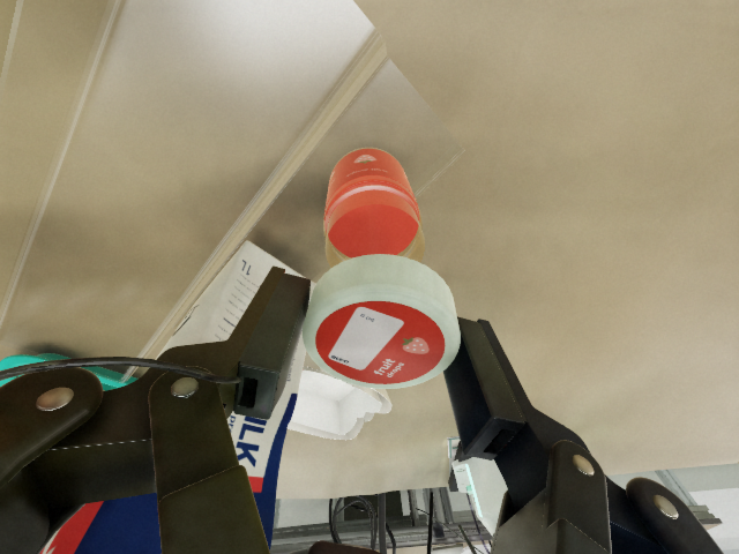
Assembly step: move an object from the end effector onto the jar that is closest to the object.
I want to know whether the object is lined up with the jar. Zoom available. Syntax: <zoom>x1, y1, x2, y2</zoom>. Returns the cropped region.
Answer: <zoom>270, 150, 510, 390</zoom>
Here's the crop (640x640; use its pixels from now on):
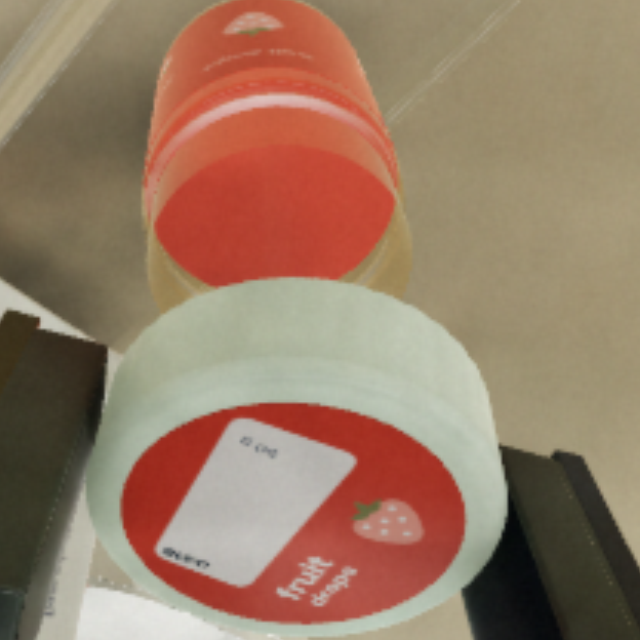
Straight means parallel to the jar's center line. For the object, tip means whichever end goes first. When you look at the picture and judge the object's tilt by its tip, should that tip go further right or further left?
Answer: The tip should go further left.
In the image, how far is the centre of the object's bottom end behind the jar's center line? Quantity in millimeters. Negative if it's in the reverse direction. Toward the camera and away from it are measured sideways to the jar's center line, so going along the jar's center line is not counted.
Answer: 4
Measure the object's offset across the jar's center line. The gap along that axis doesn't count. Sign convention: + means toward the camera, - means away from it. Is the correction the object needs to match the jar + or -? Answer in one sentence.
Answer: The correction is +.
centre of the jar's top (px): (280, 269)
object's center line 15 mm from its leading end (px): (293, 511)
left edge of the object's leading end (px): (114, 437)
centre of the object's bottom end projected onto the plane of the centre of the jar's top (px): (279, 290)
